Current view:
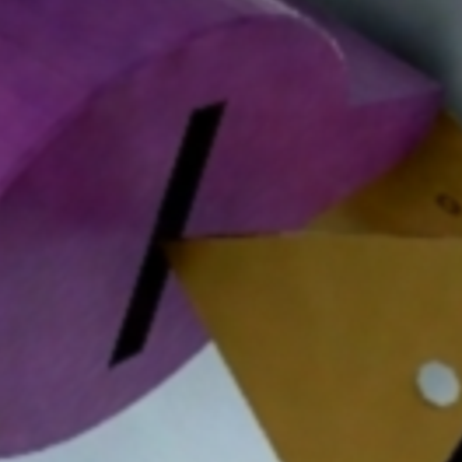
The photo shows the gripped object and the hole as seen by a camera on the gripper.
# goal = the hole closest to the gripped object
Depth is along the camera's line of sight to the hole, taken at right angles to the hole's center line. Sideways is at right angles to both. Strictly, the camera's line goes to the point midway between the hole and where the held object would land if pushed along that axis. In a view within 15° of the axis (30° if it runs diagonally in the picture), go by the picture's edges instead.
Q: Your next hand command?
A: Roll the gripped object 8.2° anticlockwise, as seen from its back end. Move the gripped object 4 mm away from the viewer. Then push it straight in.
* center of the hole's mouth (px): (165, 238)
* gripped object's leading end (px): (161, 239)
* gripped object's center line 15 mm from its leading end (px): (291, 322)
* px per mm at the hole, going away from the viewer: 4.9
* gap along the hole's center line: 2 mm
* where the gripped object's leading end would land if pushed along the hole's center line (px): (147, 230)
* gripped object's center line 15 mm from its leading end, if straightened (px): (292, 320)
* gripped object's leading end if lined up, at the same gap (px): (179, 247)
